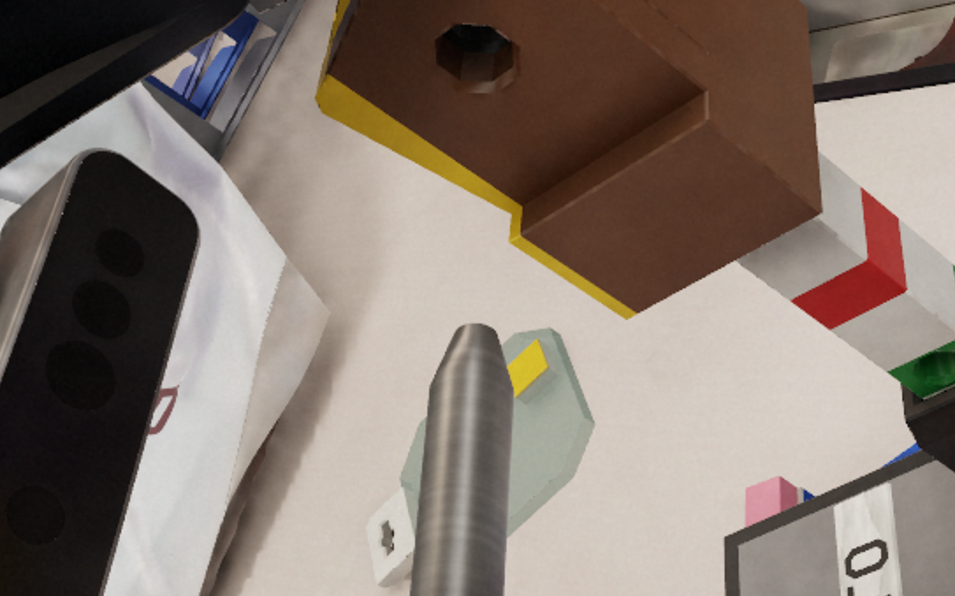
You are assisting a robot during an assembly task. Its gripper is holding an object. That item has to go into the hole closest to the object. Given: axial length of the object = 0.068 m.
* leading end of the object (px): (476, 333)
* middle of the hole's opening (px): (473, 58)
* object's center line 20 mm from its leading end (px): (460, 543)
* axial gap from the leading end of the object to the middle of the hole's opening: 30.0 mm
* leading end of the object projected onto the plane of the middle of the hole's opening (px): (502, 86)
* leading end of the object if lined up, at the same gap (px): (442, 306)
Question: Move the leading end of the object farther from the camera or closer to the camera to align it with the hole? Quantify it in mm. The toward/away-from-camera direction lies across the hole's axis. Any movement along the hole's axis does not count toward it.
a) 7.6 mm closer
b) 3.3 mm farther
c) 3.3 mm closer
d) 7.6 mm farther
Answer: c
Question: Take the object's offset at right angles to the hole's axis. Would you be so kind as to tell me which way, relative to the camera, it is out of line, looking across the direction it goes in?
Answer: Away from the camera
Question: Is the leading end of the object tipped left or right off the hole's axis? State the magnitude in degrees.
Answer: left, 1 degree
